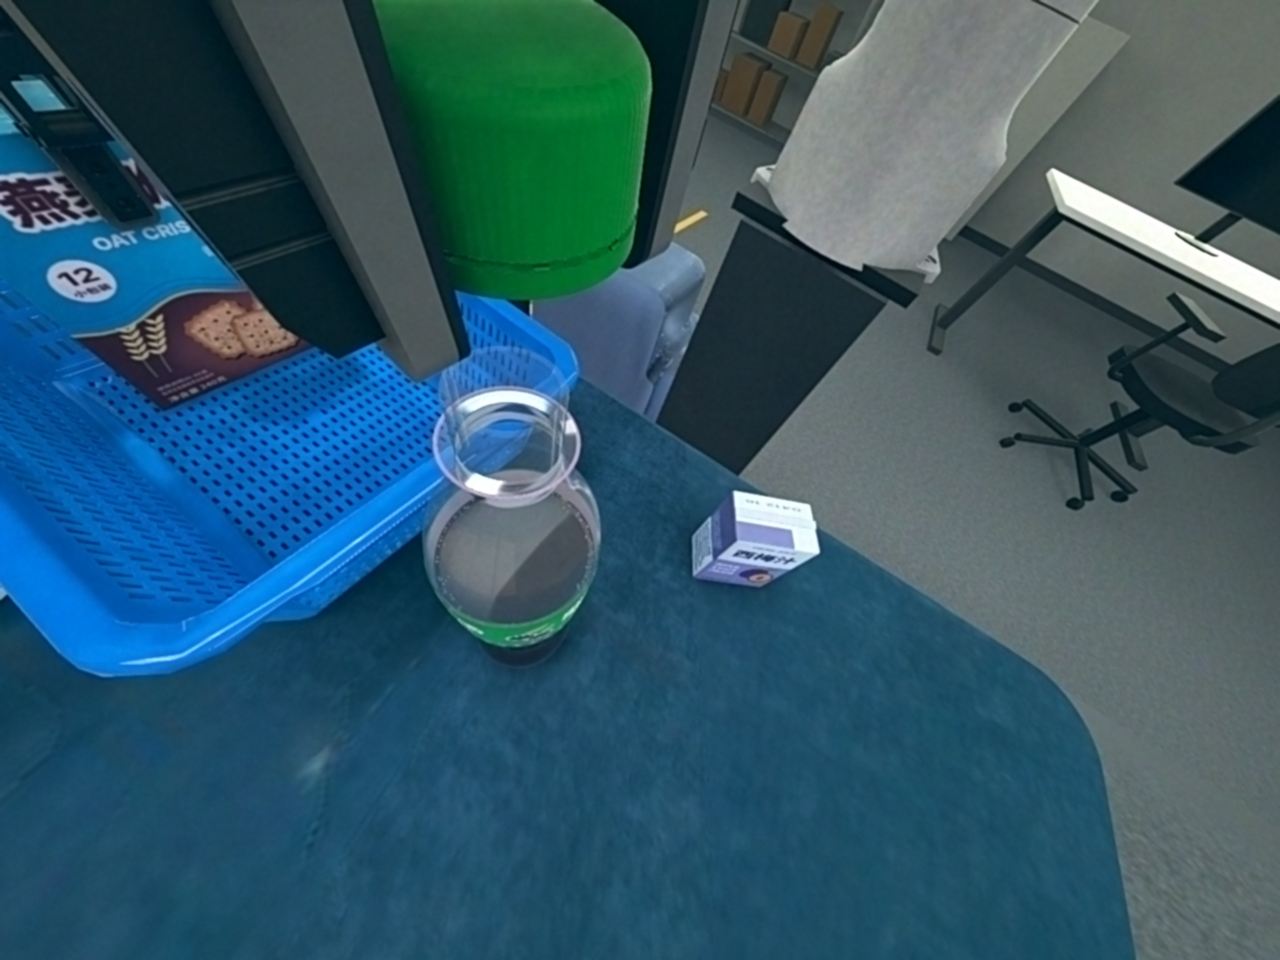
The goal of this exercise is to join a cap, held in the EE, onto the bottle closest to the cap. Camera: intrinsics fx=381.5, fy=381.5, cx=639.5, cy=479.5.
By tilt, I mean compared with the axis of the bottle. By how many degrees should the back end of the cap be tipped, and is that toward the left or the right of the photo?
5°, toward the right.
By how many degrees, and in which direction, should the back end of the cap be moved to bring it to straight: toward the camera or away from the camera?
3°, away from the camera
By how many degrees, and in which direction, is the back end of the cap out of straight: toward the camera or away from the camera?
3°, toward the camera
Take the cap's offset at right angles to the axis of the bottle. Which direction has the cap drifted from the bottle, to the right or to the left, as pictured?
It has drifted to the right.
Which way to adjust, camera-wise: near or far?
Far.
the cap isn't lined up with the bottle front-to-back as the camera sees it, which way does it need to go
back, away from the camera
